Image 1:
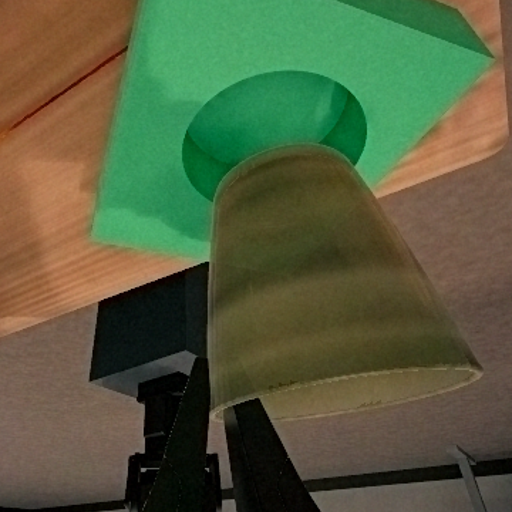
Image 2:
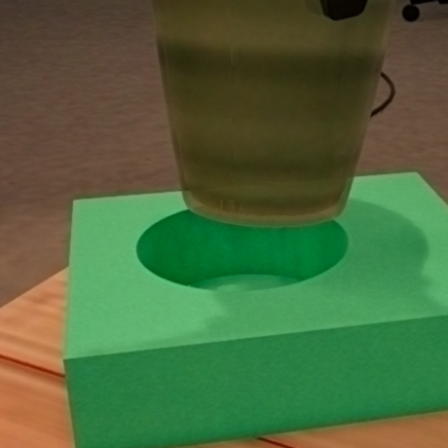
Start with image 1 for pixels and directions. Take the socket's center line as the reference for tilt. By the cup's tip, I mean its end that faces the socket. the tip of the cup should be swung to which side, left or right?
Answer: right
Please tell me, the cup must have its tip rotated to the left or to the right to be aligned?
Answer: To the right.
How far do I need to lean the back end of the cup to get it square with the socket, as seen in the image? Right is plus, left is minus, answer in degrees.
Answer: -4°
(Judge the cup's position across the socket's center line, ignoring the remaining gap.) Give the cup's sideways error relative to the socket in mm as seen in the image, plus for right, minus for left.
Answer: +1.0 mm
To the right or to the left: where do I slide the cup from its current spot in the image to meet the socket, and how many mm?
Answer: To the left, 1.0 mm
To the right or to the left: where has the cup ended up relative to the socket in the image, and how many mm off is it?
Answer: To the right, 1.0 mm
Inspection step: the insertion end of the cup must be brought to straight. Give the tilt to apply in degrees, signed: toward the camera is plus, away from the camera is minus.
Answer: -9°
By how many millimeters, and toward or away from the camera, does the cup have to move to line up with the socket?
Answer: 11.1 mm toward the camera.
